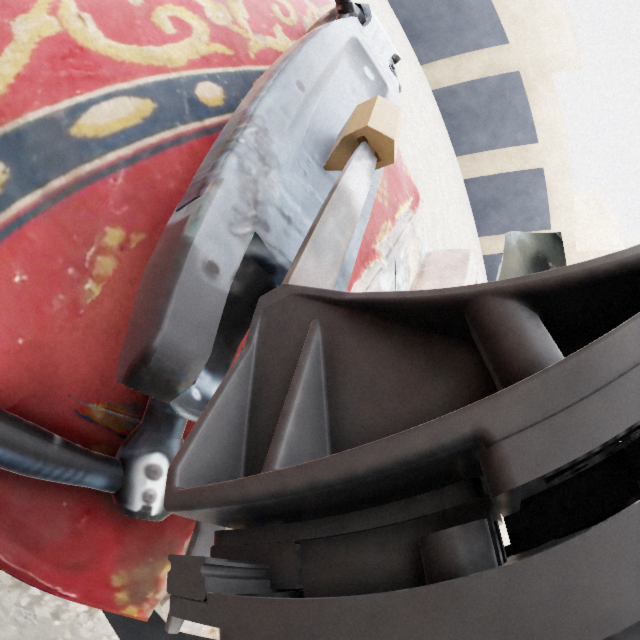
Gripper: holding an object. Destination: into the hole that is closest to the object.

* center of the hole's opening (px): (369, 149)
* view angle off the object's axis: 30°
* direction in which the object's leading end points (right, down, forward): [0.31, -0.81, 0.49]
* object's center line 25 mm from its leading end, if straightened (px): (362, 173)
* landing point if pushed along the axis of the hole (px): (370, 149)
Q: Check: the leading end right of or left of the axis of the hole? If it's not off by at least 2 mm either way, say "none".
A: none
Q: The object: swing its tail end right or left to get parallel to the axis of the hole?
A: right
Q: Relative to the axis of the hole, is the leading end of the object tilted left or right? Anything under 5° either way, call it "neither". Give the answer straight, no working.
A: neither
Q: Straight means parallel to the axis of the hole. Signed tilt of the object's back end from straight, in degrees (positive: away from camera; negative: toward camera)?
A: -5°
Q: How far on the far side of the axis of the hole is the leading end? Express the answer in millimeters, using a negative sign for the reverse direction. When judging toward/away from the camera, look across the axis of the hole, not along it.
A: 0
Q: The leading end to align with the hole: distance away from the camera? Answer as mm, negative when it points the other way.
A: 0
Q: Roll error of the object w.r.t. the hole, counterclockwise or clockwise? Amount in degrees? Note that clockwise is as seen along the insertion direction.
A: 0°
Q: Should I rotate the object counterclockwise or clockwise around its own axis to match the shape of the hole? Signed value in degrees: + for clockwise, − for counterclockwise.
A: 0
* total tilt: 7°
